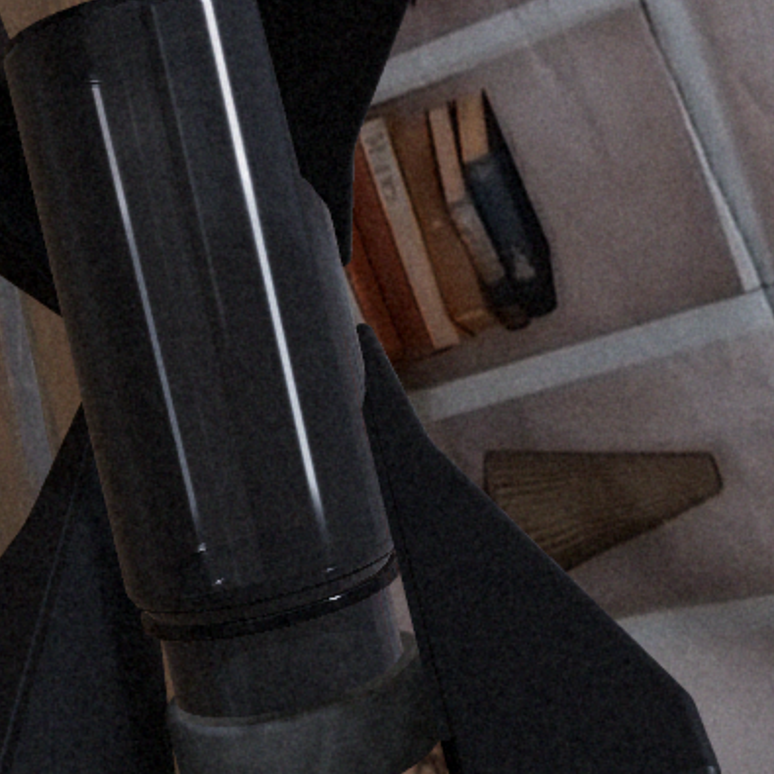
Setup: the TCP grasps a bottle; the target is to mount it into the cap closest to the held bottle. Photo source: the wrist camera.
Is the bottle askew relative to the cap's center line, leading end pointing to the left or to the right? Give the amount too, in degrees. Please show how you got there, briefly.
Leading end at x=289, y=671
50 mm back along its center line: x=204, y=296
If it were straight, that would be at x=196, y=298
The difference has a component of 8.3 px to the right
At about 7.8 px/mm, that's 8.3 / 7.8 = 1.1 mm
Its rear end leans asin(1.1 / 50) = 1° that way, so its leading end points to the left
Answer: 1° left
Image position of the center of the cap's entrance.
x=295, y=673
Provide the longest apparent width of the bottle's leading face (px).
232
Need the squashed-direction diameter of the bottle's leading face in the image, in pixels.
67
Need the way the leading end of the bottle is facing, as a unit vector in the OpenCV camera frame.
[0.22, 0.98, 0.04]
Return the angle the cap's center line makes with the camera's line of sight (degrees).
73
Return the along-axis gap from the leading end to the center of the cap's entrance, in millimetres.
1.1
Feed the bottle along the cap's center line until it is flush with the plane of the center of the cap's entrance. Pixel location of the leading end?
x=291, y=679
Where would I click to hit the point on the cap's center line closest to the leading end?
x=293, y=665
